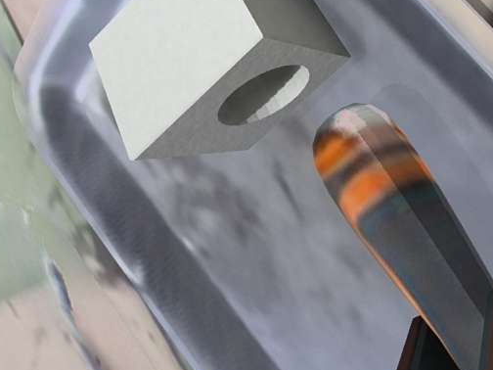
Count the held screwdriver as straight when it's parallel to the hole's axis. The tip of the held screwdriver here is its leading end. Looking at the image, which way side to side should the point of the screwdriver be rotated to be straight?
Right

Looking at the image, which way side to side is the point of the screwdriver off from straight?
Left

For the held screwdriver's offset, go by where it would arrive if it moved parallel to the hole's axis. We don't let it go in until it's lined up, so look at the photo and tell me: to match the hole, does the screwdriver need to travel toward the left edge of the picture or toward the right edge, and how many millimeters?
Toward the left edge, 15 mm

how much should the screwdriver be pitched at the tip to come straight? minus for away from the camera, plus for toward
-14°

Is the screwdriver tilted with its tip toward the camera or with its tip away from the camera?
It's tilted 14° with its tip toward the camera.
